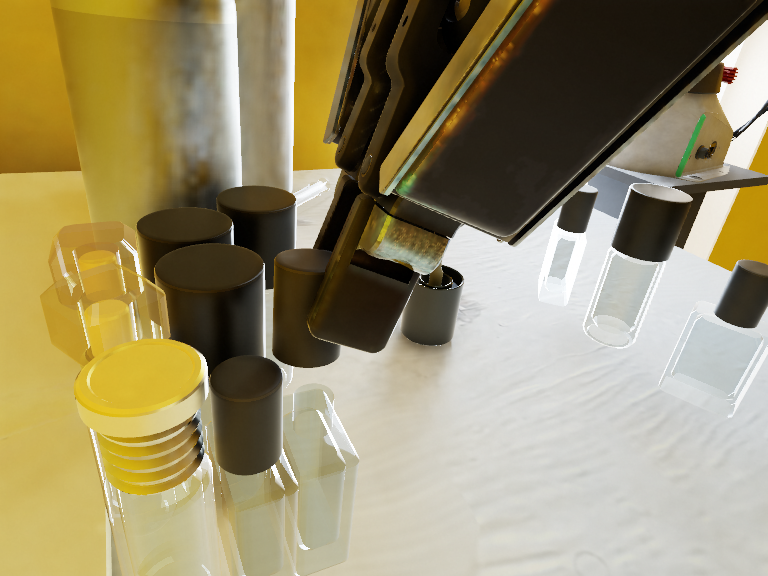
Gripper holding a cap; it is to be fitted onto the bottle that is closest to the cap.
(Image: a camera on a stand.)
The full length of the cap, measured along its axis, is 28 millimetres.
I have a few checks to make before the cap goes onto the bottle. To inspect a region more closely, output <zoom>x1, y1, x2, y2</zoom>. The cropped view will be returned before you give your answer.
<zoom>140, 200, 410, 470</zoom>
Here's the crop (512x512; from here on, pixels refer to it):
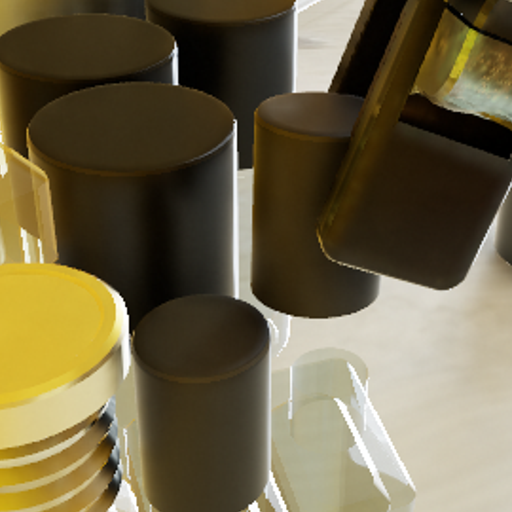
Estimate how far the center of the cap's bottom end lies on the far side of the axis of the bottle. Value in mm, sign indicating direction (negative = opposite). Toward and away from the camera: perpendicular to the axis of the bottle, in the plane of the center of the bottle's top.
-1.6
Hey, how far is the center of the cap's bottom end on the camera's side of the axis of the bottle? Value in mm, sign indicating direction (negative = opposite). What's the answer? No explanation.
1.6
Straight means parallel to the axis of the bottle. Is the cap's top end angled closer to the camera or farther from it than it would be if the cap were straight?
It's angled farther from the camera.
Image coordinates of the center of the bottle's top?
[329, 372]
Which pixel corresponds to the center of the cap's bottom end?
[316, 284]
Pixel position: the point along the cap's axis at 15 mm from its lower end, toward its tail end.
[320, 193]
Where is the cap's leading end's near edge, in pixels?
[314, 318]
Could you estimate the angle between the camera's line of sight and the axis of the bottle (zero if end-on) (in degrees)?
49
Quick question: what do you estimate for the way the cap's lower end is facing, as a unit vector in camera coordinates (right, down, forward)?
[-0.10, 0.92, 0.38]
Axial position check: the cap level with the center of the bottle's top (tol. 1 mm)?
no
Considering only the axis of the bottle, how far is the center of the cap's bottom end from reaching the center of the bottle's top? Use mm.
18.5 mm
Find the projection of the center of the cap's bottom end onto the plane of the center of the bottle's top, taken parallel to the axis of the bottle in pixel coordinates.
[312, 379]
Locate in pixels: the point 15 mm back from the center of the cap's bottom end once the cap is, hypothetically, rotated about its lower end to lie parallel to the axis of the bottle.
[318, 199]
